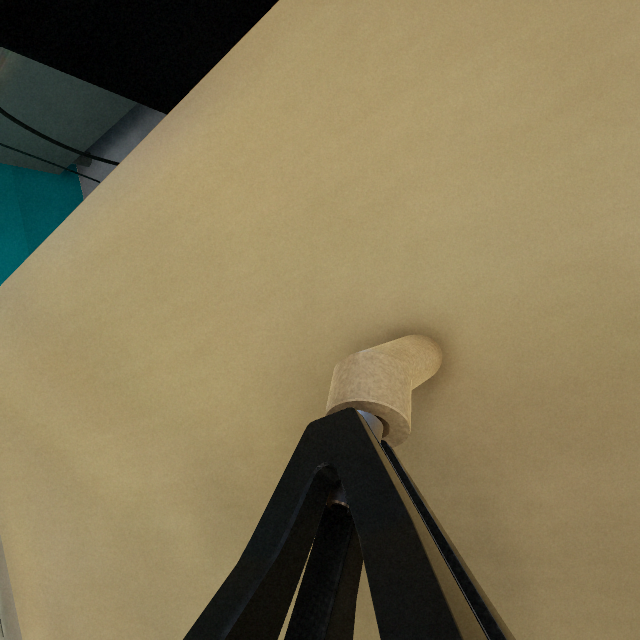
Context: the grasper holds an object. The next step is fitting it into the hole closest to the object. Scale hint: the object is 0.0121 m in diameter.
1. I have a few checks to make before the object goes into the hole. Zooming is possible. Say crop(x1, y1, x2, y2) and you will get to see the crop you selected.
crop(200, 330, 430, 560)
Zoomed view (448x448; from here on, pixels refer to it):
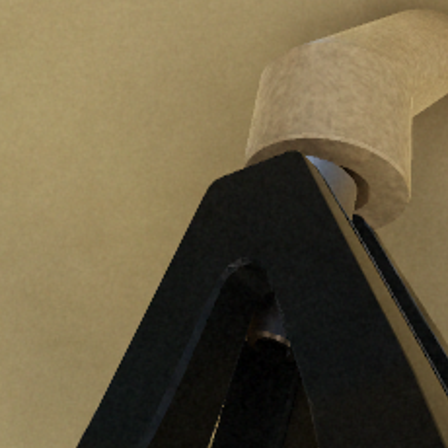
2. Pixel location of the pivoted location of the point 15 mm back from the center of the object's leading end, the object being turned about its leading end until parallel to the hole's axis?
[301, 280]
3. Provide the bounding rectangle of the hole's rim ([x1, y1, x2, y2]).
[278, 162, 370, 214]
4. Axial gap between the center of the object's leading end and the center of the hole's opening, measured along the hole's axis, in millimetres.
2.7 mm
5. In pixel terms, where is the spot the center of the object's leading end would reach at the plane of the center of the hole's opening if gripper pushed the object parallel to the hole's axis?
[316, 160]
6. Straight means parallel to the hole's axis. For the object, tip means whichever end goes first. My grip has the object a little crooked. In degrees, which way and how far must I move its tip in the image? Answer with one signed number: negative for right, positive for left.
6°
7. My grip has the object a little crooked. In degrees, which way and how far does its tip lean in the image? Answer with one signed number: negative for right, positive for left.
-6°
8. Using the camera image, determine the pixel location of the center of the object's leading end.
[314, 176]
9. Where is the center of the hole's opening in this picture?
[324, 189]
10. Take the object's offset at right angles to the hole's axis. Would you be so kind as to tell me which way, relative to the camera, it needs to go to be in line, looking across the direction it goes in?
Away from the camera
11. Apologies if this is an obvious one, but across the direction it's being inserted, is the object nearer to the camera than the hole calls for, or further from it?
nearer
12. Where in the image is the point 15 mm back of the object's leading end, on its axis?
[288, 280]
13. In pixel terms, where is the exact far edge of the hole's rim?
[321, 214]
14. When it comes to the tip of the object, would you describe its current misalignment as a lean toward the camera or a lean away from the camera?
Toward
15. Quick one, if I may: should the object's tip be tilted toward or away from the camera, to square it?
Away
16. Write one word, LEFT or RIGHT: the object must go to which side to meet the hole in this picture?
RIGHT
